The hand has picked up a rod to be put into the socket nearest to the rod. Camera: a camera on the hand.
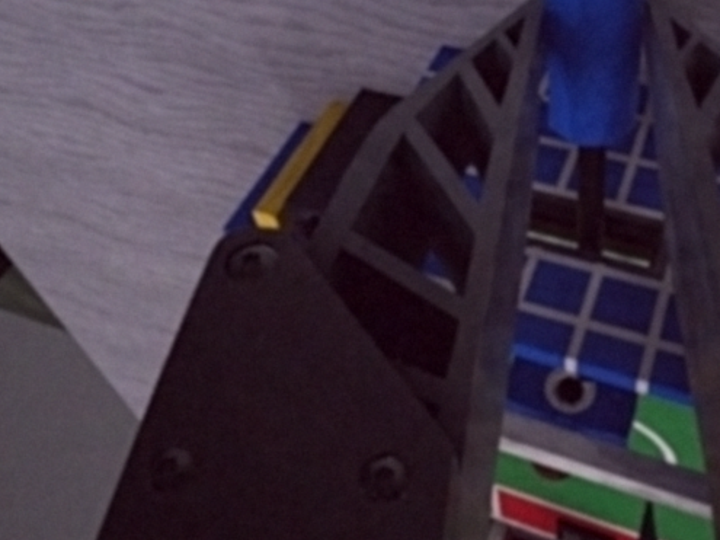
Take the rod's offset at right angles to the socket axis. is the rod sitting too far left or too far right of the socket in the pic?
too far right
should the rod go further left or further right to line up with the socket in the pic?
further left
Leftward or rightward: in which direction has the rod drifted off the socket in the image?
Rightward
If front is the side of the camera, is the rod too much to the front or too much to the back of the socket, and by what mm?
Too much to the front, 1.8 mm.
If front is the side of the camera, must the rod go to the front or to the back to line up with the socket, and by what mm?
To the back, 1.8 mm.
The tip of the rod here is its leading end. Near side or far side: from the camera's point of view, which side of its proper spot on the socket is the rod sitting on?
Near side
